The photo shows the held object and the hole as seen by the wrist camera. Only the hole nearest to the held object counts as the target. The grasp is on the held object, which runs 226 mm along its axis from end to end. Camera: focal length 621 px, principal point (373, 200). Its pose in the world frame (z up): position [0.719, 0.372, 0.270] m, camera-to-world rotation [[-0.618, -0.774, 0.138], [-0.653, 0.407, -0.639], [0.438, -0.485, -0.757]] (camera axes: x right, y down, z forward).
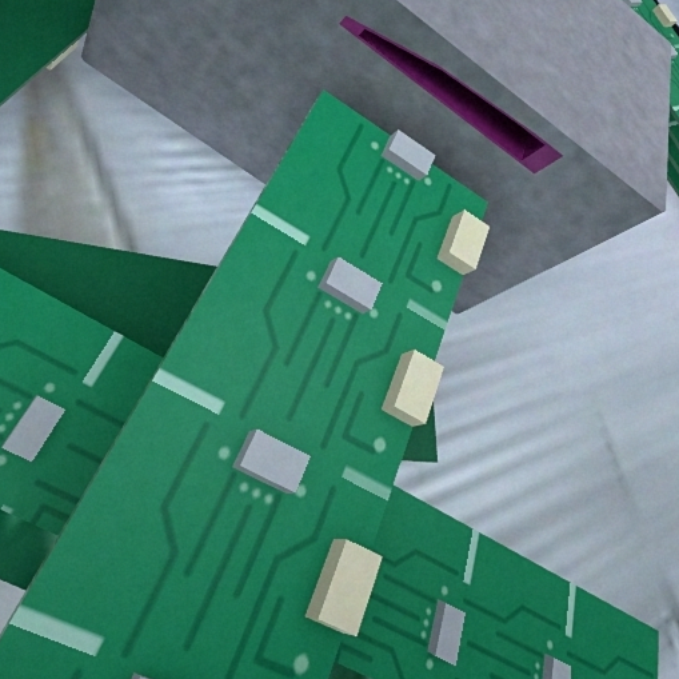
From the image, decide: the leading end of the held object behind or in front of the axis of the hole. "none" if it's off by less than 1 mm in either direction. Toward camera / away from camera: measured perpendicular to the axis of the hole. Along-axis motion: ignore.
behind
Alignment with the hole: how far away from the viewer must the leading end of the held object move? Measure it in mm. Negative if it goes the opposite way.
-6.3
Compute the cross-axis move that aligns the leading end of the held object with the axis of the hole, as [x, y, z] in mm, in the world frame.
[-1.0, -0.5, 6.8]
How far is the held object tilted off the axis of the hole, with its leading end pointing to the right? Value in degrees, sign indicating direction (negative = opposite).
0
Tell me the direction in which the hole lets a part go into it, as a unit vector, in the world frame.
[0.43, -0.90, 0.00]
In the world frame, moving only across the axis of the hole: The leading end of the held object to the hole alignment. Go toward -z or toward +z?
+z
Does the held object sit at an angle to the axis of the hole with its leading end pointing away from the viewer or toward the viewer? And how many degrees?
7° toward
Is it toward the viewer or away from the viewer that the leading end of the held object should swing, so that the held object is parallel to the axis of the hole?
away
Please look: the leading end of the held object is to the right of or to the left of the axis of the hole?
left
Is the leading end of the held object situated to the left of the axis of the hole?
yes
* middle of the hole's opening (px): (453, 91)
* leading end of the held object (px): (410, 146)
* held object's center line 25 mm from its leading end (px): (347, 288)
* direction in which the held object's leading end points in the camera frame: [0.35, -0.77, 0.53]
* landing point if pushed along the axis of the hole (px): (424, 114)
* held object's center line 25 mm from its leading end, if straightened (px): (352, 277)
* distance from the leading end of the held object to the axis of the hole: 6.9 mm
